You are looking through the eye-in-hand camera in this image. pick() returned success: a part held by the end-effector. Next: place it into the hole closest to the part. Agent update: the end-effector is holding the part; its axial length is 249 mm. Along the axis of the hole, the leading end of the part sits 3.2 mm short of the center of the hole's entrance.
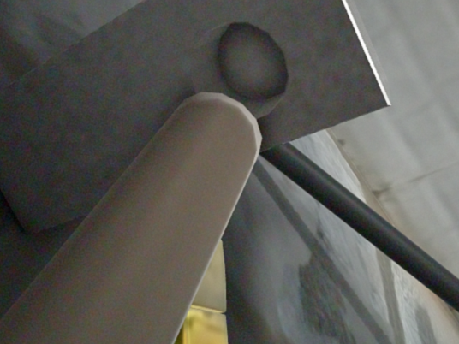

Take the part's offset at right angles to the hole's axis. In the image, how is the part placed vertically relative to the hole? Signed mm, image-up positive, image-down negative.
-16.5 mm

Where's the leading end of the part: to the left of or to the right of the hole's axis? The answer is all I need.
left

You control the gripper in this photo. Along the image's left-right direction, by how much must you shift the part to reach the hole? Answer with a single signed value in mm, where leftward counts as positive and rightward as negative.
-4.5 mm

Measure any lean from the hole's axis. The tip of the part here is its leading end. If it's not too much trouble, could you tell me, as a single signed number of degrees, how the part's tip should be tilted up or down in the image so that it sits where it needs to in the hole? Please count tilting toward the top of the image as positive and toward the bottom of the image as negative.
-14°

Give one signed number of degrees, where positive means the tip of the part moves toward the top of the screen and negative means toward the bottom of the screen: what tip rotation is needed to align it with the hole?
-14

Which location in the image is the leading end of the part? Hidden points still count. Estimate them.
(216, 132)

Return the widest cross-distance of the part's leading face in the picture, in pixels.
92 px

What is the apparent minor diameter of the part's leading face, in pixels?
72 px

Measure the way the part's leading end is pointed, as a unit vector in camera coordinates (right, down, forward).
[0.34, -0.53, 0.78]

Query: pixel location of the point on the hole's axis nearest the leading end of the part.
(233, 75)

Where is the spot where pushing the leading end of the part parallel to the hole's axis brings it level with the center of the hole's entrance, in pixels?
(220, 129)

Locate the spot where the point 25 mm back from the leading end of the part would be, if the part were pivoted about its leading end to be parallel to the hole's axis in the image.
(181, 168)
